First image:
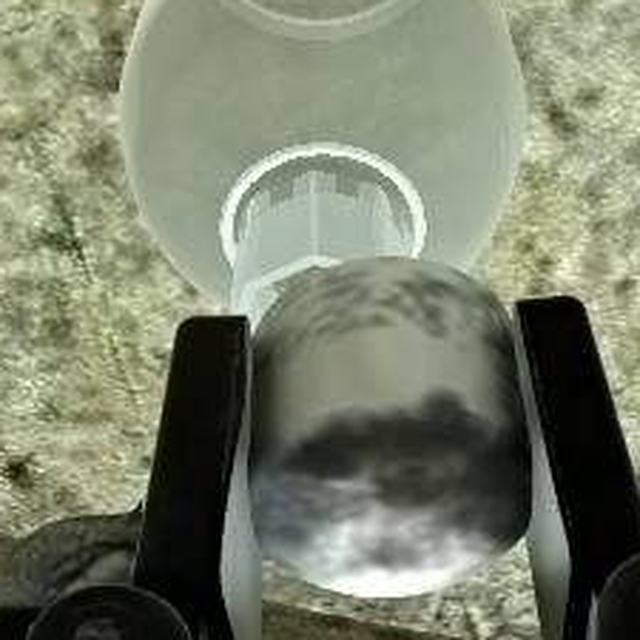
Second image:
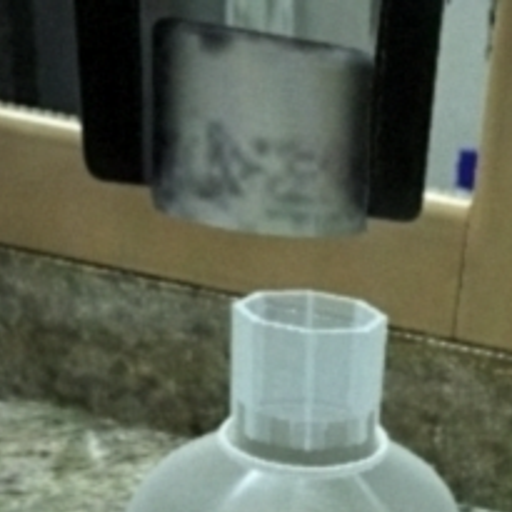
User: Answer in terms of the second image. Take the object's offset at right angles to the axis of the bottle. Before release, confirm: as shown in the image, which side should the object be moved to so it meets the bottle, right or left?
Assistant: Right
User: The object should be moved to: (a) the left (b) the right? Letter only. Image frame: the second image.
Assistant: b
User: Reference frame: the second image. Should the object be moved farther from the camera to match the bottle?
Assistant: Yes
